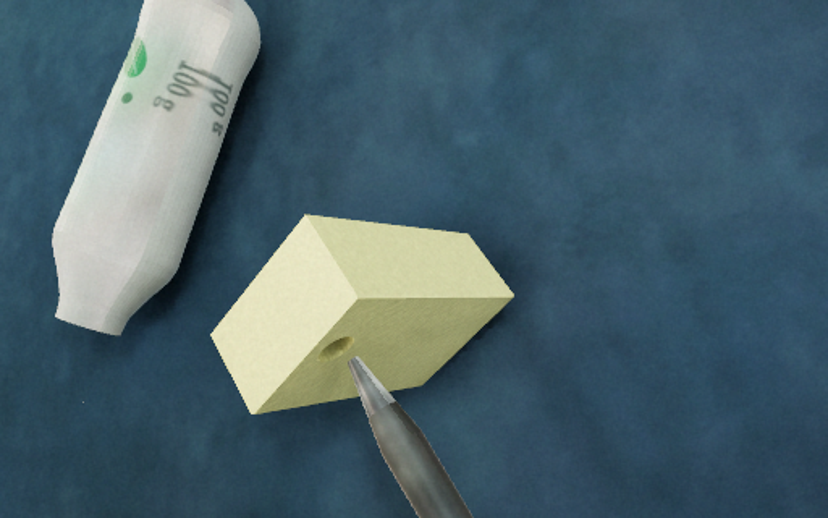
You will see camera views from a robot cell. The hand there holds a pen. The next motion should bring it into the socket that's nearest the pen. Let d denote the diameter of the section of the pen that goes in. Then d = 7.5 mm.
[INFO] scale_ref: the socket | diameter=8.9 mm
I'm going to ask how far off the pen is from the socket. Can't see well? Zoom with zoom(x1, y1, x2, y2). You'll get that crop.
zoom(250, 310, 450, 510)
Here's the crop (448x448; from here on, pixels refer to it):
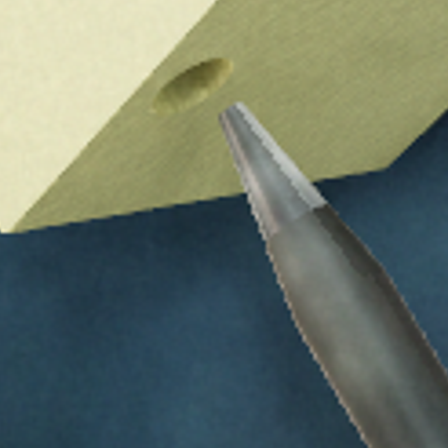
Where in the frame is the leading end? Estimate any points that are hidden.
(229, 110)
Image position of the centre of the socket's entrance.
(192, 87)
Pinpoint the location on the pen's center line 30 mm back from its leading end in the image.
(392, 383)
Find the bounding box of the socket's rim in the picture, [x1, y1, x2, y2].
[150, 58, 233, 115]
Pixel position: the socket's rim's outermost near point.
(182, 71)
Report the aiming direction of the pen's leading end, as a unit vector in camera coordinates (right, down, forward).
[-0.52, -0.79, 0.31]
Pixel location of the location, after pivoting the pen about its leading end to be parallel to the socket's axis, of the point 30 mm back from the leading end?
(391, 377)
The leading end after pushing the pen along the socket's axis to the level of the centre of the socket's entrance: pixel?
(216, 88)
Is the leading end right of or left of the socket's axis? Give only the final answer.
right
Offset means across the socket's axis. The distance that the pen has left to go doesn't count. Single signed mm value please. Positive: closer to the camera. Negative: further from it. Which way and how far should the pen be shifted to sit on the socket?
3
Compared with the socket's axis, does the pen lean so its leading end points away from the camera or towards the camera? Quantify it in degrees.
towards, 7.0 degrees
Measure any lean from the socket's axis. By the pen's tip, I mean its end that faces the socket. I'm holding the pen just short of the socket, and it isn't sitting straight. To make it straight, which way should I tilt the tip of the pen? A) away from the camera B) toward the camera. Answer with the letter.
A
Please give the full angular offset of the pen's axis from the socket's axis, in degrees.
7.1 degrees
